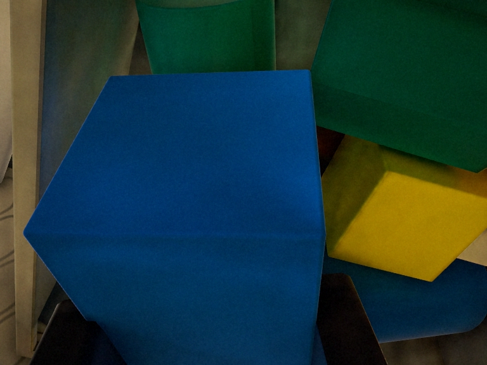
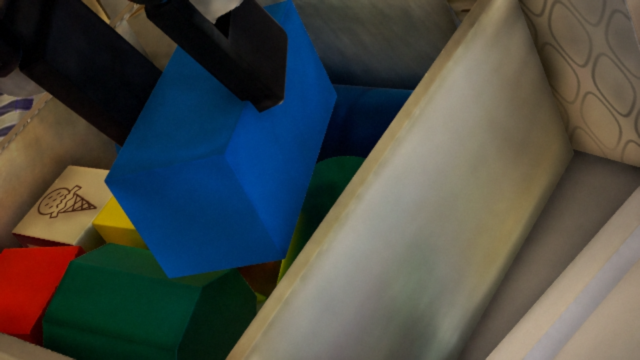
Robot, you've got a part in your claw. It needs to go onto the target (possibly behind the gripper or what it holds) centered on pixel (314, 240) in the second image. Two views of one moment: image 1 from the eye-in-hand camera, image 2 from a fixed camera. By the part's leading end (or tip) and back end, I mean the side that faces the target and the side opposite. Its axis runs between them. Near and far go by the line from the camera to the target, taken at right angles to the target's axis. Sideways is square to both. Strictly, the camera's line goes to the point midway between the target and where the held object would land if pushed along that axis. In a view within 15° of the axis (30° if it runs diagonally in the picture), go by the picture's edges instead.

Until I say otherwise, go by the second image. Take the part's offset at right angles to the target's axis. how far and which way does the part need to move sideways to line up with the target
4 mm right
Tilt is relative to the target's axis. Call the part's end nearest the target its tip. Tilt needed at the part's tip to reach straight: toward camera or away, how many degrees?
Away, 4°
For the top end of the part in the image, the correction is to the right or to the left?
left
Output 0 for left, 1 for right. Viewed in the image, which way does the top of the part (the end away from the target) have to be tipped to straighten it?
0
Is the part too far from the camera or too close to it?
Too far from the camera, by 4 mm.
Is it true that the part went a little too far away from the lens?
Yes
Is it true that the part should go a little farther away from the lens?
No
